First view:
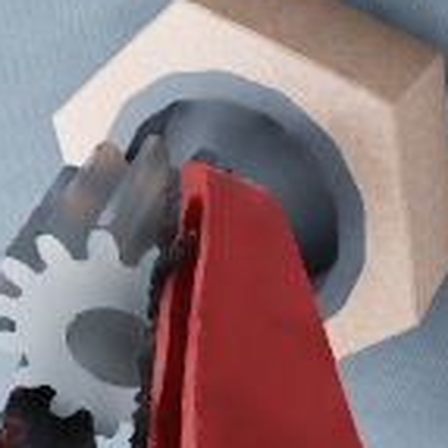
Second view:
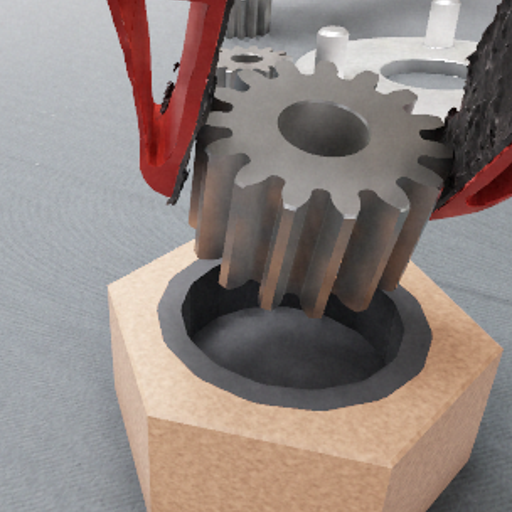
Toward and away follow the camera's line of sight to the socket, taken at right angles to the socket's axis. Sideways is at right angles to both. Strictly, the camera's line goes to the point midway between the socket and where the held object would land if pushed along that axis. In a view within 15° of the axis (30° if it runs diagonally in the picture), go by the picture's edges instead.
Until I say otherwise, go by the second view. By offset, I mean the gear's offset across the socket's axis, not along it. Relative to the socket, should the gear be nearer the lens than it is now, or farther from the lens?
Nearer
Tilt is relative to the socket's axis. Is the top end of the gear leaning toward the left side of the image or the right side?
Right side
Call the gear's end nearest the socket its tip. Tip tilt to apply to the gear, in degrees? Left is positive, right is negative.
-6°
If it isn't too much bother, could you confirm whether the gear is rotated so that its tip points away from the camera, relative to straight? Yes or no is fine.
Yes
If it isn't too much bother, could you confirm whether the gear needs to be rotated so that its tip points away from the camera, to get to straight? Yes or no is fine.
No
